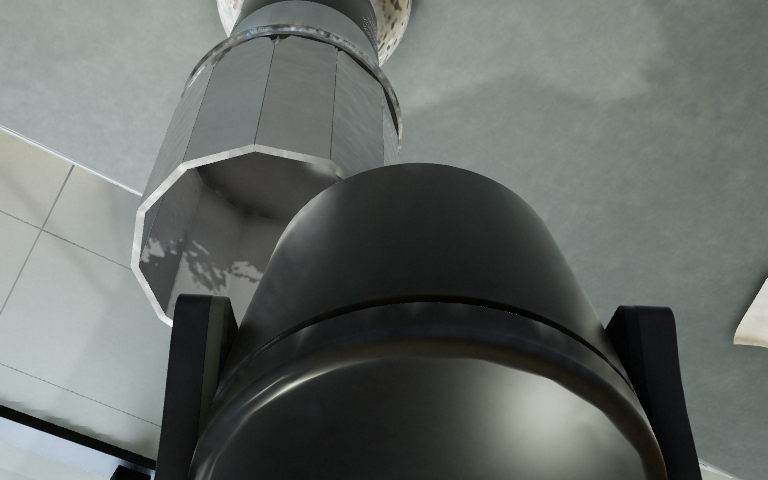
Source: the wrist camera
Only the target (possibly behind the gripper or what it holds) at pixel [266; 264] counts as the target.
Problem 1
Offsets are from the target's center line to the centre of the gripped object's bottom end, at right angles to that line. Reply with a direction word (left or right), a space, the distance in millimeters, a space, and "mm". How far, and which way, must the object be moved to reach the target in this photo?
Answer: left 26.3 mm
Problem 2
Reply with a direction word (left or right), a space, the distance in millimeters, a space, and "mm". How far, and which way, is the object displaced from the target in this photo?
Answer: right 26.3 mm
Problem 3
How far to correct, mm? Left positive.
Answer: 26.3 mm
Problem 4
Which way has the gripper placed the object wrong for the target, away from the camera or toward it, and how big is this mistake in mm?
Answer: Toward the camera, 3.8 mm.
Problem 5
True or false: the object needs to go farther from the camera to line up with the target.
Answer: True
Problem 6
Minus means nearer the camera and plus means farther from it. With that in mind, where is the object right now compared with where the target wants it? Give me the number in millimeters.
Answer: -3.8 mm
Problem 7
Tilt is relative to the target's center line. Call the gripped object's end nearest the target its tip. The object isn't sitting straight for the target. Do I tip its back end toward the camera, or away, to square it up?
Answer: Away
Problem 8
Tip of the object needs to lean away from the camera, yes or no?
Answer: No
